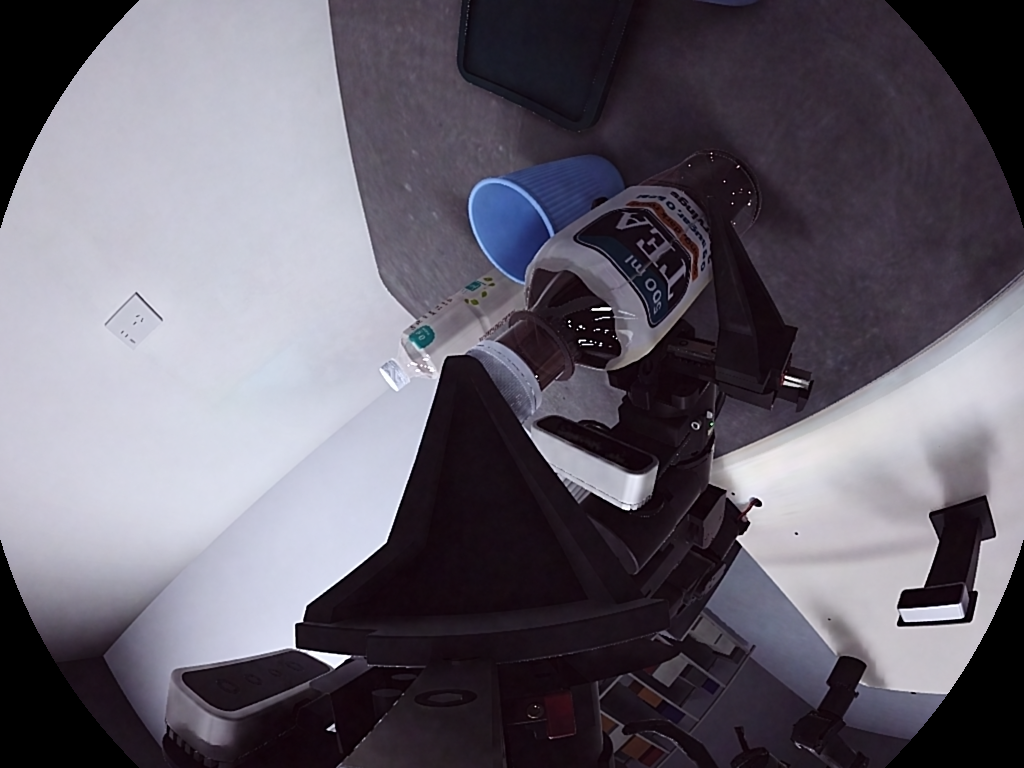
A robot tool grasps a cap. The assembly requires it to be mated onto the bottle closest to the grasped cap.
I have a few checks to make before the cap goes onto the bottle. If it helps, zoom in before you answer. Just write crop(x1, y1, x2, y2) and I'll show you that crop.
crop(440, 310, 570, 440)
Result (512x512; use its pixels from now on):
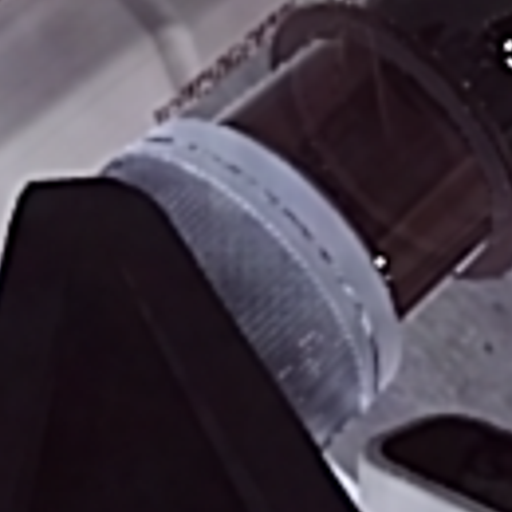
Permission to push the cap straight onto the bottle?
No. Swing the cap's tail end 4° away from the camera, pivoting on its leading end. Then slide it straight on.
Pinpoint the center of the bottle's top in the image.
(290, 237)
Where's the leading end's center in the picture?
(267, 259)
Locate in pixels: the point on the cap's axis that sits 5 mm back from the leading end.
(229, 294)
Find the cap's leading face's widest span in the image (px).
344 px
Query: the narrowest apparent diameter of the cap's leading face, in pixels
151 px
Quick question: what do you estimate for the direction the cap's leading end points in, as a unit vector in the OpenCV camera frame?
[0.66, -0.62, 0.43]
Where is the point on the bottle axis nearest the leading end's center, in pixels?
(267, 258)
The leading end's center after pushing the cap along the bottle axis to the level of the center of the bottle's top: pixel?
(290, 239)
